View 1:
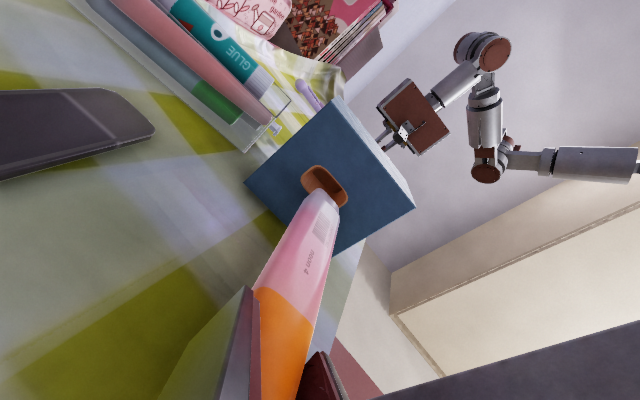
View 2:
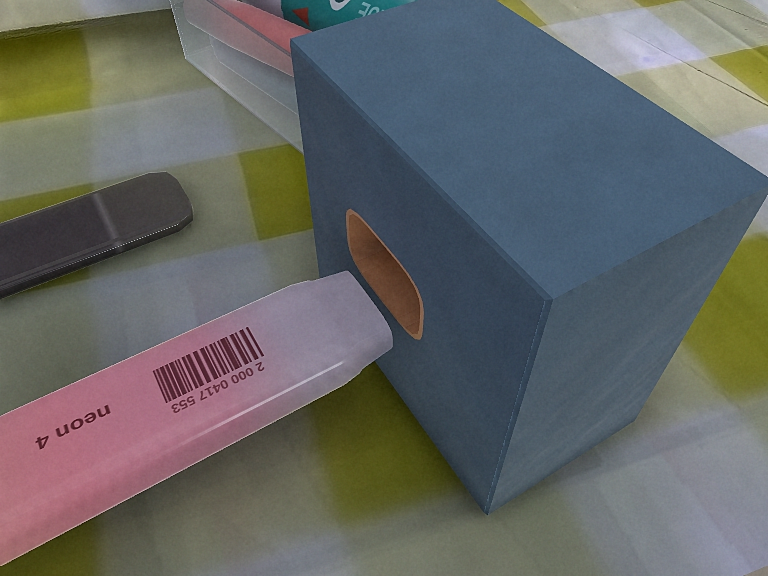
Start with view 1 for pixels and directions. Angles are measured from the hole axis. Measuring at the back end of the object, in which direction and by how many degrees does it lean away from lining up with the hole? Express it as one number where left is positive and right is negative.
+2°
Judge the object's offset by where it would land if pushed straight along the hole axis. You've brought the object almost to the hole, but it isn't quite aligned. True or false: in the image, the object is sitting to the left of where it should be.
False
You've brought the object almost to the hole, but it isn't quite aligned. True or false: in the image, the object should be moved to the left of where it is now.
True
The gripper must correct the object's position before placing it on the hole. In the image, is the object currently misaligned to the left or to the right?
To the right
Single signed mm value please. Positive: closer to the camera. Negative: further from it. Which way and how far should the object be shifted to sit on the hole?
5
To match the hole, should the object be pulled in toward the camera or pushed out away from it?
Pulled in
